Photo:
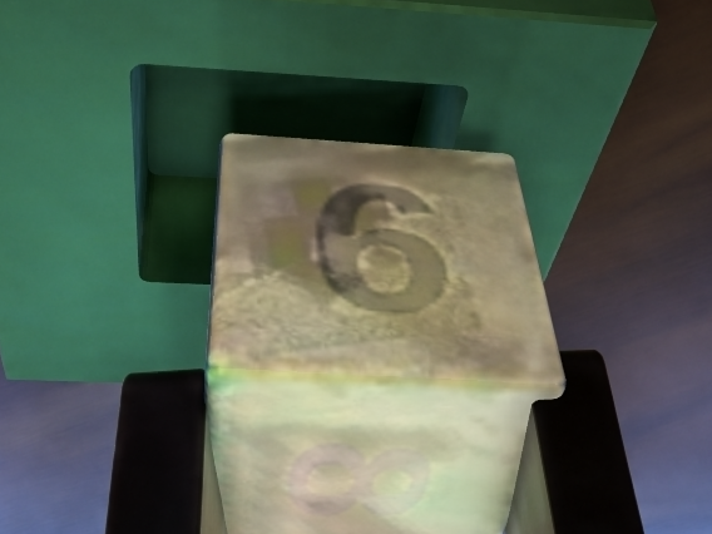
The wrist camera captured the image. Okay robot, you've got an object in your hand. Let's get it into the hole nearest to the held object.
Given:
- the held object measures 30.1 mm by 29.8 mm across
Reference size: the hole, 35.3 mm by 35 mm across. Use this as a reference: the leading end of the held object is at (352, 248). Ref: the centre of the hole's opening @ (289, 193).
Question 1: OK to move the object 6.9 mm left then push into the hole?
Not yet. Swing the object's back end 7 degrees away from the camera, pivoting on its leading end. Then make that move, and guide it straight in.
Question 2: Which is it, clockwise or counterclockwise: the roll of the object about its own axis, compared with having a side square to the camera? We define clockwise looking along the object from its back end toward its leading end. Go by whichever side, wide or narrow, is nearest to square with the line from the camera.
clockwise
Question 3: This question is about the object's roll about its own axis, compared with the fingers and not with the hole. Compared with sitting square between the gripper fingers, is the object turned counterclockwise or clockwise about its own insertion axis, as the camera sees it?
Clockwise
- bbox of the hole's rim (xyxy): [126, 62, 470, 293]
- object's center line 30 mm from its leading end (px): (364, 471)
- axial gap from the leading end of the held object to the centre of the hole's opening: 9.4 mm
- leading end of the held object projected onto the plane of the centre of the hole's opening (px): (348, 185)
